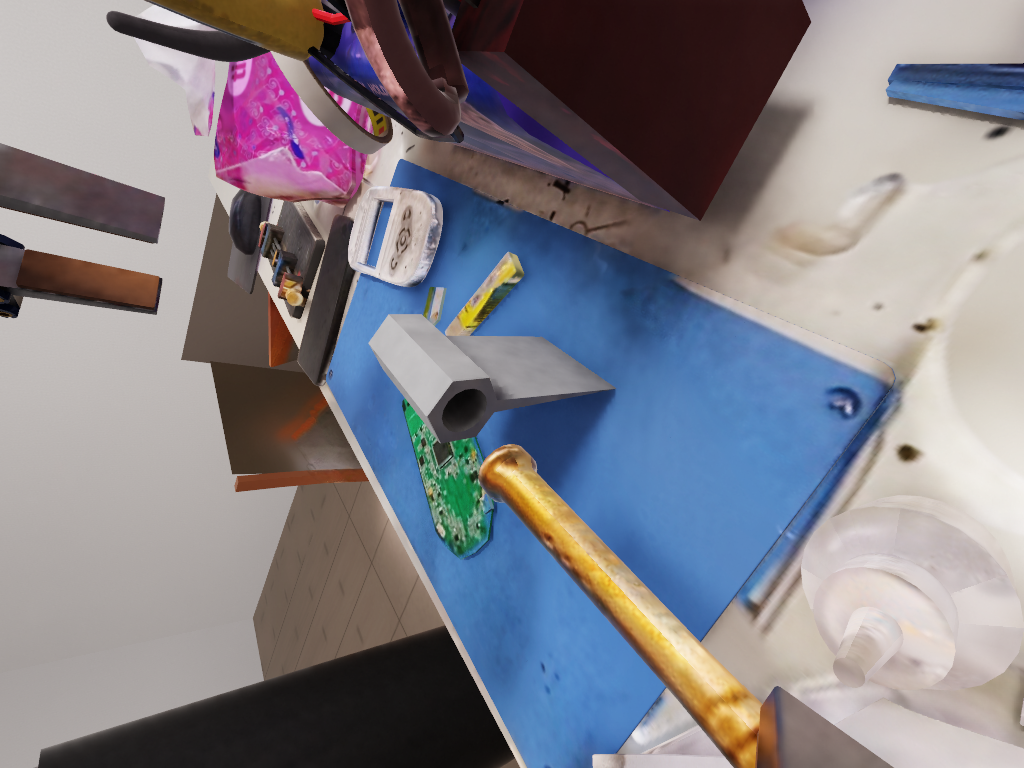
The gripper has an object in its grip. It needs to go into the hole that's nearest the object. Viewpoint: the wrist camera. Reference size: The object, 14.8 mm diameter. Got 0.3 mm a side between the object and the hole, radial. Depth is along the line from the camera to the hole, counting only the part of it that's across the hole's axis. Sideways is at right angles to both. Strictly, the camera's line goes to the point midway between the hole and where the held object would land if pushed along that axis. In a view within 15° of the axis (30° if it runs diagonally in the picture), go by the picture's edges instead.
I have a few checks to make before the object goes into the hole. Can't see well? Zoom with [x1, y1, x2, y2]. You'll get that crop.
[400, 310, 780, 690]
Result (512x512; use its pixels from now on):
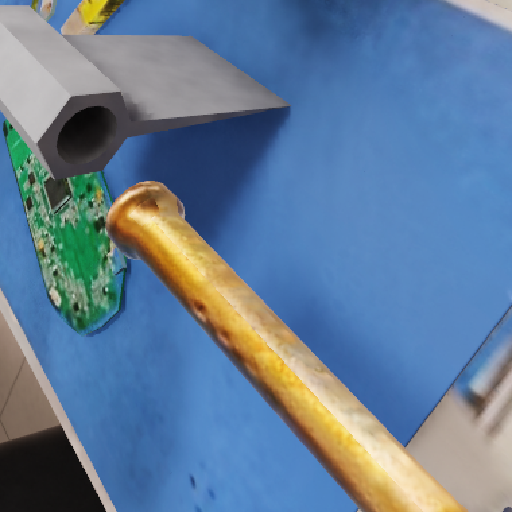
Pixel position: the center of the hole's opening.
(87, 136)
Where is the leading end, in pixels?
(135, 209)
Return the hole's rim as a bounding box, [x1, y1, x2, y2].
[57, 105, 116, 164]
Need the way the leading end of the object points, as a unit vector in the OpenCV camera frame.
[-0.52, -0.42, 0.74]
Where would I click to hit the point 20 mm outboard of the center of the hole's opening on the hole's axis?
(134, 187)
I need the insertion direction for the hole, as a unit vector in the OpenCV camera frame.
[-0.55, -0.49, 0.68]
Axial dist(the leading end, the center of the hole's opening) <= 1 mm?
No
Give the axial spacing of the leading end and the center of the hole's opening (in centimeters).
2.41
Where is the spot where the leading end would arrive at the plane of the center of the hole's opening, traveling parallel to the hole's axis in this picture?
(78, 144)
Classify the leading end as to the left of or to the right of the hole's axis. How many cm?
0.28 cm left
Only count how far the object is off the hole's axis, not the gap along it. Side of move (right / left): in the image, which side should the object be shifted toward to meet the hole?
Right
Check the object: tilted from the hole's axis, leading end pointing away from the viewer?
Yes
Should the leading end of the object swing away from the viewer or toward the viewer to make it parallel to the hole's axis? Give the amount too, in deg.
6 deg toward
